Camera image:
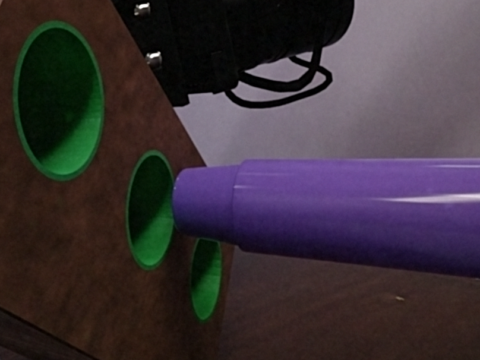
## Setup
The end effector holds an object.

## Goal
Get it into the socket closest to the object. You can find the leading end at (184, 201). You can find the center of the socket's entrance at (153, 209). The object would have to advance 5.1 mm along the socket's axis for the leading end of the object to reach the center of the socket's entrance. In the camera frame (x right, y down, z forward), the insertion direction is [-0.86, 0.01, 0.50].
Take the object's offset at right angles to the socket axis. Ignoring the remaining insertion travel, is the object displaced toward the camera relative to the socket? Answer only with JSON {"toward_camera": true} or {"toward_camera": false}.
{"toward_camera": false}
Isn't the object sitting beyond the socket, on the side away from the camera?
Yes
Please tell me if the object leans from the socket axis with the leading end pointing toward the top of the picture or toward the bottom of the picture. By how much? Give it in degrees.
up, 0.2°
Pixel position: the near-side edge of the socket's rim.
(128, 208)
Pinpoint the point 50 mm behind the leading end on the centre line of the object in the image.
(332, 209)
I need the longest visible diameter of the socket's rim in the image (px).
110 px
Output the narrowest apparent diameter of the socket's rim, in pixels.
46 px
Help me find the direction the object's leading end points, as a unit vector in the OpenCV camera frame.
[-0.85, 0.01, 0.52]
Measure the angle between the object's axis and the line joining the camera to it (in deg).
67.2°
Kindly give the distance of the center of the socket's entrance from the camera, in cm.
18.7 cm
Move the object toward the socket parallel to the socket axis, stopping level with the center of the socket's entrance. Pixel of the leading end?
(170, 201)
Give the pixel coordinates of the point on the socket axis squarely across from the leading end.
(167, 210)
